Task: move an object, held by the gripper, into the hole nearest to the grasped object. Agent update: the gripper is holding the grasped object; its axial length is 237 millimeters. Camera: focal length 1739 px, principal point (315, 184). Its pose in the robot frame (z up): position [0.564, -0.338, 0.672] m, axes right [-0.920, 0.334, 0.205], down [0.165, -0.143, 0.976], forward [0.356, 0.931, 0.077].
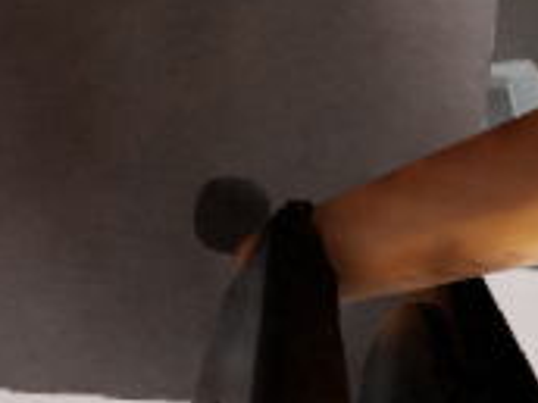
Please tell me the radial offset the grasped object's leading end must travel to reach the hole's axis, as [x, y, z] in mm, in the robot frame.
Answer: [-5.0, 4.0, -2.8]

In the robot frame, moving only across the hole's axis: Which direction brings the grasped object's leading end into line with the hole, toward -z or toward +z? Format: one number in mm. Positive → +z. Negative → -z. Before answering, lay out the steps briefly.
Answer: Move to the right ≈ 5.7 mm, along [-0.76, 0.61, 0.22]
Move toward the bottom of the picture ≈ -4.1 mm, along [0.17, -0.13, 0.98]
z: 5.7 × 0.22 + -4.1 × 0.98 = -2.8 mm
Answer: -2.8

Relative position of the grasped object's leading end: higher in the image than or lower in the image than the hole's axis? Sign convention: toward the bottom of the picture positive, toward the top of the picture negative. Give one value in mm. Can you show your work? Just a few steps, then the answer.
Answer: Leading end at (270, 274), hole at (232, 215)
Gap along the axis ≈ 32.3 mm
Pushed straight in, it lands at (179, 256)
Its miss has a component of 40.0 px toward the bottom of the picture
Scale that way ≈ 9.68 px/mm
Offset = 40.0 / 9.68 = 4.1 mm
Answer: +4.1

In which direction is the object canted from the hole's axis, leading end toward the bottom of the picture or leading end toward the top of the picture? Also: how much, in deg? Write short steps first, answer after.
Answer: Leading end at (270, 274)
30 mm back along its center line: (380, 239)
If it were straight, that would be at (396, 299)
The difference has a component of 60.2 px toward the top of the picture
At about 14.54 px/mm, that's 60.2 / 14.54 = 4.1 mm
Its tail end leans asin(4.1 / 30) = 8° that way, so its leading end points toward the bottom of the picture
Answer: Down, 8°

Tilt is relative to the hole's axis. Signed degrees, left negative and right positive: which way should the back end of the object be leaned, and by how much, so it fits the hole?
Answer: +2°

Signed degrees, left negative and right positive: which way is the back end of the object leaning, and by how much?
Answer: -2°

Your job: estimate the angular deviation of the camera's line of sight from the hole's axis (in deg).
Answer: 16°

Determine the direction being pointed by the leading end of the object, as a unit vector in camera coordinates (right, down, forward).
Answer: [-0.28, 0.13, 0.95]
